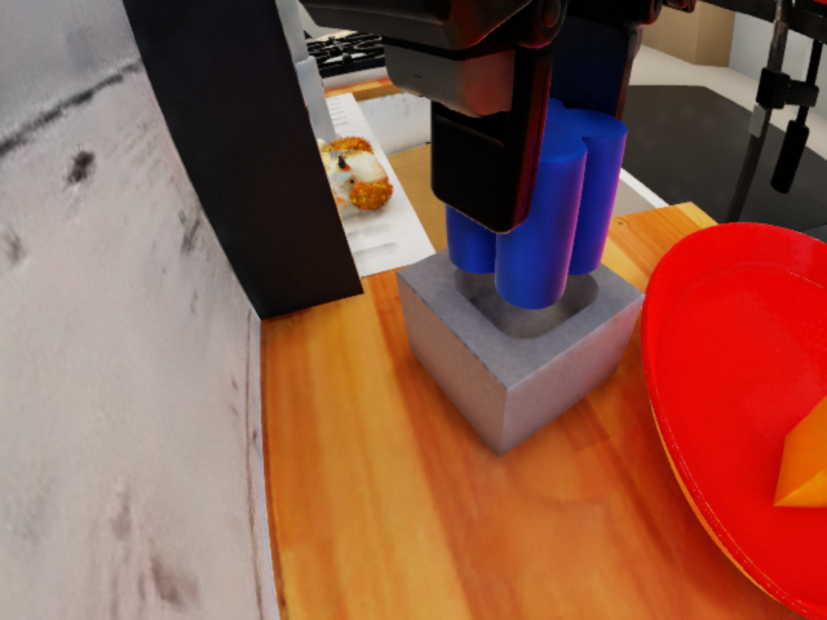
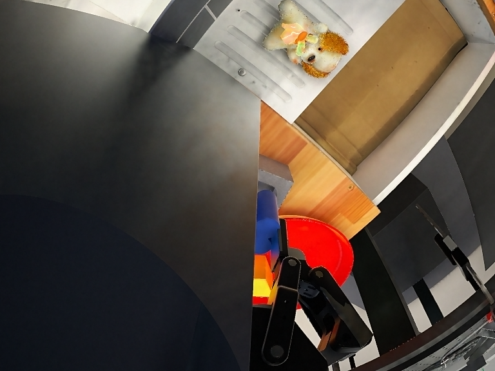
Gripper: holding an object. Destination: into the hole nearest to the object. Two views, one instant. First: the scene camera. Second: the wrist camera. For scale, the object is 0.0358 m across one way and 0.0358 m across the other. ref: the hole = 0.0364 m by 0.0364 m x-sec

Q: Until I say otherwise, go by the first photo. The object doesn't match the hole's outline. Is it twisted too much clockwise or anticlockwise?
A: anticlockwise

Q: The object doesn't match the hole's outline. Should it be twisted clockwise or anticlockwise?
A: clockwise

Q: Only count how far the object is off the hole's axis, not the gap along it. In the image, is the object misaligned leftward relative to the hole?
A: Yes

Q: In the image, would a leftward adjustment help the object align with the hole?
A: No
